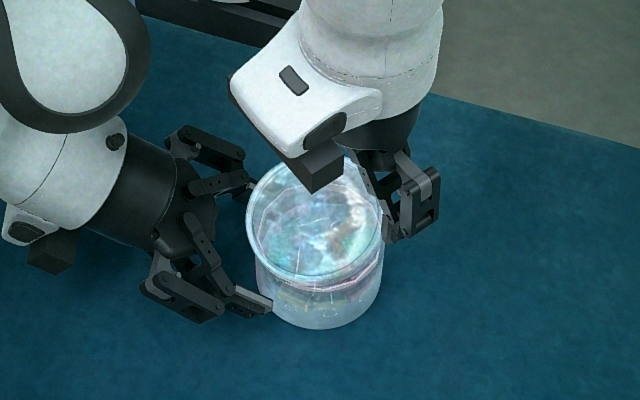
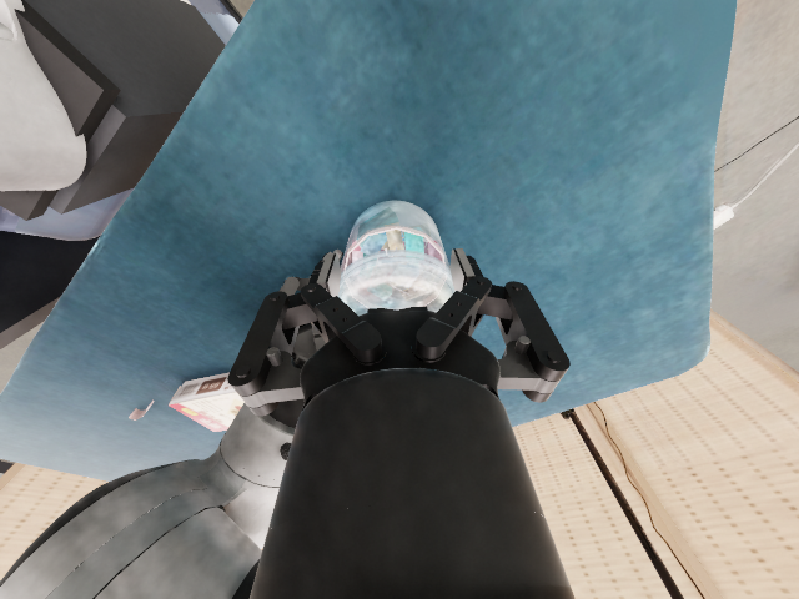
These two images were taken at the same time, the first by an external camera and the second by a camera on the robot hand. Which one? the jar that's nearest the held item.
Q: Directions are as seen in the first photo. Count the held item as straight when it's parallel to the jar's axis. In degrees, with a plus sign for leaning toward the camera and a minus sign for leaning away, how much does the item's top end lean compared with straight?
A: +8°
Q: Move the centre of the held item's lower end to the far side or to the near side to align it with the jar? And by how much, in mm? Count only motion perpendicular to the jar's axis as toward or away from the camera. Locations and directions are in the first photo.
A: Far side, 3 mm
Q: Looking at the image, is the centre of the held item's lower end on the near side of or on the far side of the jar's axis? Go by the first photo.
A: Near side
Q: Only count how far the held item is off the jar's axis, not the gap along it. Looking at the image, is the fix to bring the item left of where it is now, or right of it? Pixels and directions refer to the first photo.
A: The fix is to bring it right.
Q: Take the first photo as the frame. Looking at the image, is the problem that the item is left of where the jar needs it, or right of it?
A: It's left of it.
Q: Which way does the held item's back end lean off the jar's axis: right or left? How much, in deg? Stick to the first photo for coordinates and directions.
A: Left, 8°
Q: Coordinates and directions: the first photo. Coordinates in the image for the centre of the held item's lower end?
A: [317, 221]
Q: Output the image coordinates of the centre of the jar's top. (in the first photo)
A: [319, 234]
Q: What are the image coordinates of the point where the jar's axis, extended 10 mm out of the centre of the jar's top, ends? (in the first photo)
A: [320, 227]
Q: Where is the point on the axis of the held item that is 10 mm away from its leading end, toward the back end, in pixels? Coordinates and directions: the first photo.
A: [315, 216]
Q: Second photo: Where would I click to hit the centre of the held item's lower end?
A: [396, 296]
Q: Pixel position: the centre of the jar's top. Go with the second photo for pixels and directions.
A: [395, 277]
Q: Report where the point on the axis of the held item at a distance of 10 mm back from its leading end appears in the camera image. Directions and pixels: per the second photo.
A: [397, 306]
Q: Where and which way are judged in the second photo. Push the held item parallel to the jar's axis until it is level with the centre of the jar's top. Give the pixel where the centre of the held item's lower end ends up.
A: [396, 280]
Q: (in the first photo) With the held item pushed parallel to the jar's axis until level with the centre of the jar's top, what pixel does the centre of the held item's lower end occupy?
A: [316, 237]
